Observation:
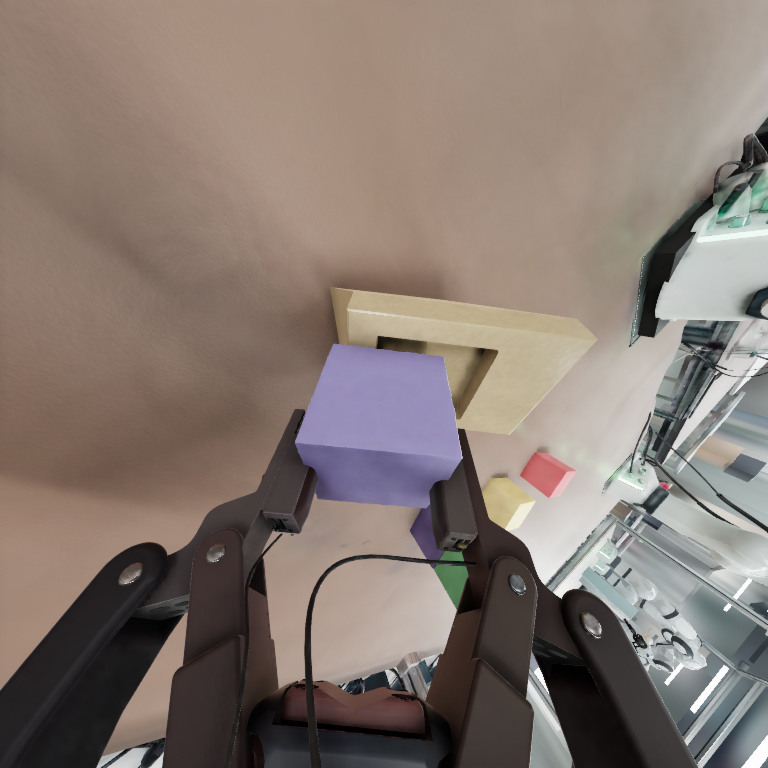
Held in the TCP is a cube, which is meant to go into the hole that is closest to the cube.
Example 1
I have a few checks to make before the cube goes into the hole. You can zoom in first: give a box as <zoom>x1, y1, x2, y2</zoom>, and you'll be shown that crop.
<zoom>180, 250, 550, 620</zoom>
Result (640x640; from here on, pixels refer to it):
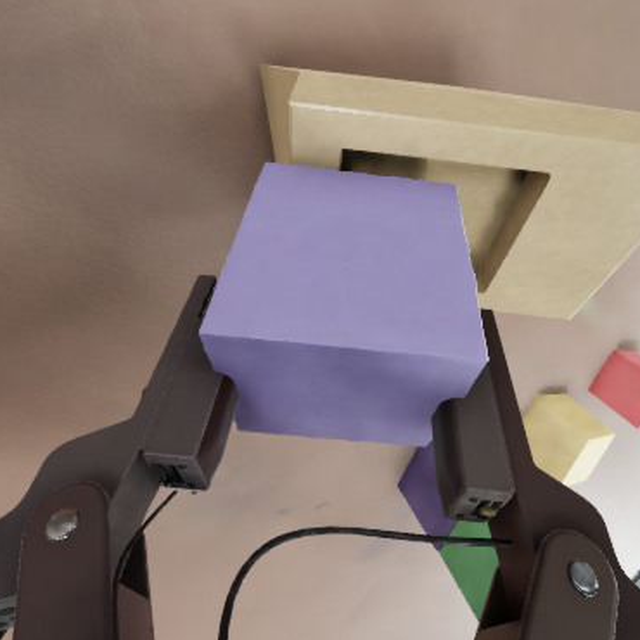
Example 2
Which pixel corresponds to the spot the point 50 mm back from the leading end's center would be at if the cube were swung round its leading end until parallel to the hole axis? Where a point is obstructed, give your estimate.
(339, 368)
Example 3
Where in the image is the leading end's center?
(353, 235)
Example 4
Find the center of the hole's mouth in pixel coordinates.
(424, 232)
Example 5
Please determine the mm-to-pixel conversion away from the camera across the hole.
2.0
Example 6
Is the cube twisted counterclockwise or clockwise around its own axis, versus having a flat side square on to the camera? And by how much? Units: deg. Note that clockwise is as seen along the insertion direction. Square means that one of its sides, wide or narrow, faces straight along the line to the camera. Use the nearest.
Clockwise, 1°
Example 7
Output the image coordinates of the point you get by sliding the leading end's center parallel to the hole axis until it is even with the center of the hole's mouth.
(353, 232)
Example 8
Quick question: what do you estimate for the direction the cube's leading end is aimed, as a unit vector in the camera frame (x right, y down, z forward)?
[0.07, -0.71, 0.70]
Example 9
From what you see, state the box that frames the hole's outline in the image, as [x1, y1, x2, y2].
[330, 147, 554, 293]
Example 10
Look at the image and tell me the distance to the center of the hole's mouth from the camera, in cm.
14.0 cm
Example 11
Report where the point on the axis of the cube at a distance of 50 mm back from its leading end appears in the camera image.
(340, 369)
